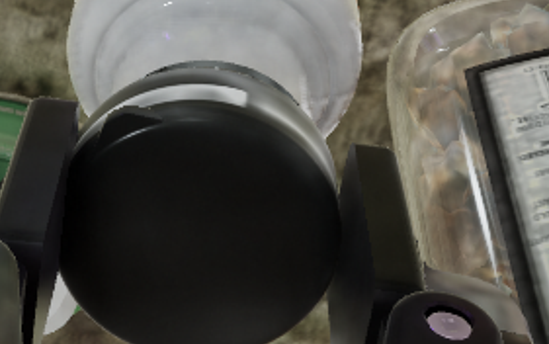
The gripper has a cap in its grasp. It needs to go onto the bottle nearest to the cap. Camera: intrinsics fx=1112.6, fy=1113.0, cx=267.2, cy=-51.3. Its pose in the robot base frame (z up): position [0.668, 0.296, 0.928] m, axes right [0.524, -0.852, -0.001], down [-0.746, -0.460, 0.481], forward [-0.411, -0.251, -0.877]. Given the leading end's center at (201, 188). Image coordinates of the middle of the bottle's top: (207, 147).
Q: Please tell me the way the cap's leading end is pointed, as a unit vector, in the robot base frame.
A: [-0.14, -0.08, -0.99]
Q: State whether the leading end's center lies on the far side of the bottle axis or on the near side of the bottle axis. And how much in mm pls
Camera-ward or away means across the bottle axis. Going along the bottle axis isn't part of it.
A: 3.5 mm to the far side
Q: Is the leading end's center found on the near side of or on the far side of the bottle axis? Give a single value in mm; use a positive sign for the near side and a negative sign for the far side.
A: -3.5
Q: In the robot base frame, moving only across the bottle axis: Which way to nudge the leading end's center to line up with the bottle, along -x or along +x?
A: +x
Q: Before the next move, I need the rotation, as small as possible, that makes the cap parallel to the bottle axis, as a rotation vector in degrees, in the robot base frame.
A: [5, -8, 0]
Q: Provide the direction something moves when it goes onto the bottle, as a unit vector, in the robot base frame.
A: [0.00, 0.00, -1.00]
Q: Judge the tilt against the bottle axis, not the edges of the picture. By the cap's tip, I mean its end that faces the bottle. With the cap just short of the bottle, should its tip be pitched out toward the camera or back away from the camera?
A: Out toward the camera
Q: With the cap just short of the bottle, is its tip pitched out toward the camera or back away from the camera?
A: Back away from the camera
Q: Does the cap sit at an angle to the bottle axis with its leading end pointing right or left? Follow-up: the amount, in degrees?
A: 1 degree right
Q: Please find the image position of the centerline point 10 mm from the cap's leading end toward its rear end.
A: (197, 227)
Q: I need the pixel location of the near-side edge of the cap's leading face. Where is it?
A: (211, 66)
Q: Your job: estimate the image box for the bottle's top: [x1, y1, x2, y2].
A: [102, 60, 312, 226]
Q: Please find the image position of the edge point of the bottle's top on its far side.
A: (201, 226)
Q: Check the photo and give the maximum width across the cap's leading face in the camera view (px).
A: 270
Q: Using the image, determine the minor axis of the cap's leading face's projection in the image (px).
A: 235
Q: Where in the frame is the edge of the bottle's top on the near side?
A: (214, 59)
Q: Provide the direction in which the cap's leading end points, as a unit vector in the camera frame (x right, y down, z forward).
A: [0.00, -0.33, 0.94]
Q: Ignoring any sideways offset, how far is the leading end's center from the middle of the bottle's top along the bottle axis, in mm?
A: 5.3 mm
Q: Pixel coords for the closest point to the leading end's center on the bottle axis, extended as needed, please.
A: (205, 170)
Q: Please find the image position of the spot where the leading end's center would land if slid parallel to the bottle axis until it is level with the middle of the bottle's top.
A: (203, 165)
